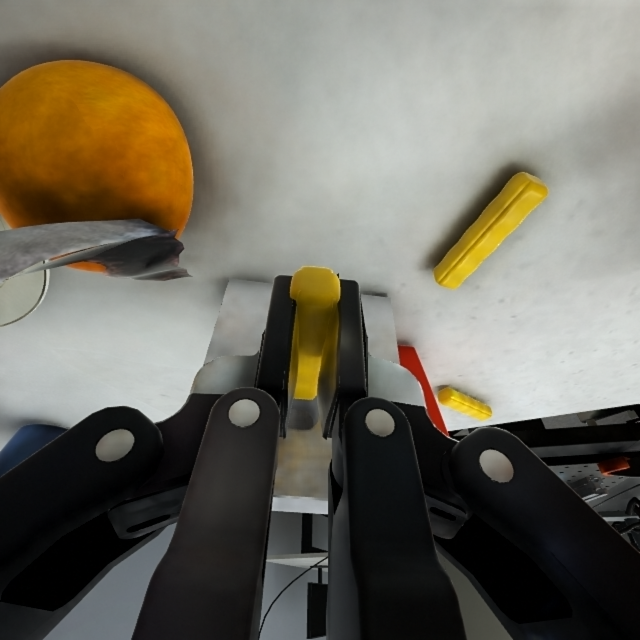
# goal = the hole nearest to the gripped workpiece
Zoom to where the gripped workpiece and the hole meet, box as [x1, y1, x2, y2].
[240, 270, 430, 460]
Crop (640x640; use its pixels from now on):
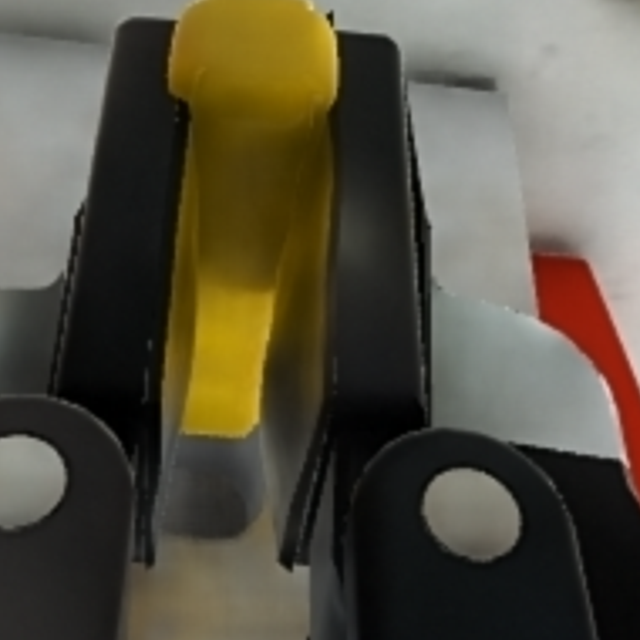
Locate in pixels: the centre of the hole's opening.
(199, 469)
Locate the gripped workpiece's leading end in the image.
(212, 387)
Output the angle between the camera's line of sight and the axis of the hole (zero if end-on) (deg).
25°
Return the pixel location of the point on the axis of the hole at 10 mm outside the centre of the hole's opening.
(208, 428)
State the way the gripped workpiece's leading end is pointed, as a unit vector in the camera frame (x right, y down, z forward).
[-0.11, 0.64, 0.76]
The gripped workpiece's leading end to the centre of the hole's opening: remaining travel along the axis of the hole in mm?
8.6 mm
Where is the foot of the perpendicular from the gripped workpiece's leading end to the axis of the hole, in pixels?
(206, 434)
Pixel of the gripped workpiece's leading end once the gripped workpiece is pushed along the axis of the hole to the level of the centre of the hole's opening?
(205, 424)
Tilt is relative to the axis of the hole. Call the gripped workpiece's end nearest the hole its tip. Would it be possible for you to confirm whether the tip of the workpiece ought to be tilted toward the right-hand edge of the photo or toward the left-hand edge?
It ought to be tilted toward the left-hand edge.
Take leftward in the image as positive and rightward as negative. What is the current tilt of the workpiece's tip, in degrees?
-2°
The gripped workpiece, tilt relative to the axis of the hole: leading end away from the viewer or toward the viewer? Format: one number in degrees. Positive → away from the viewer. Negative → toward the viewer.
0
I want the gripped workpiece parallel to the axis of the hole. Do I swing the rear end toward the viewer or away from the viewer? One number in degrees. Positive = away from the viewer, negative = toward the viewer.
0
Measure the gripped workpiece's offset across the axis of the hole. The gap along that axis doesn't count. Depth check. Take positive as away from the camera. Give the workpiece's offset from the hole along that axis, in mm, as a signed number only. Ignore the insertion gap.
+5.6
